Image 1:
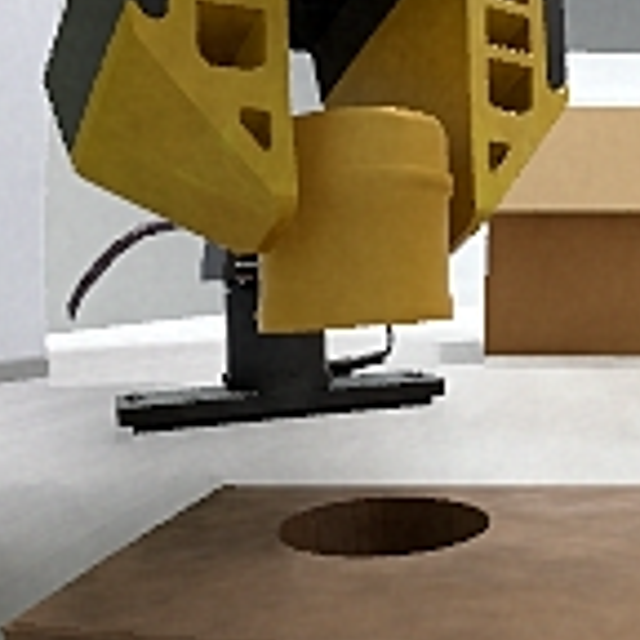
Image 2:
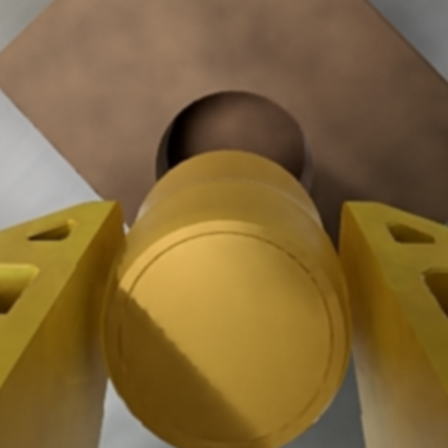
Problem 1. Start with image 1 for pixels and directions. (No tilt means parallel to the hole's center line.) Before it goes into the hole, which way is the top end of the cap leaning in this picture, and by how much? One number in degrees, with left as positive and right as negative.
2°

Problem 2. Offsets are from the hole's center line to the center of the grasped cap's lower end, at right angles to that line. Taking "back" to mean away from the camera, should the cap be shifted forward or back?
forward

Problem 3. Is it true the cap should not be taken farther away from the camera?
Yes

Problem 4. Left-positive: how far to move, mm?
-3.1 mm
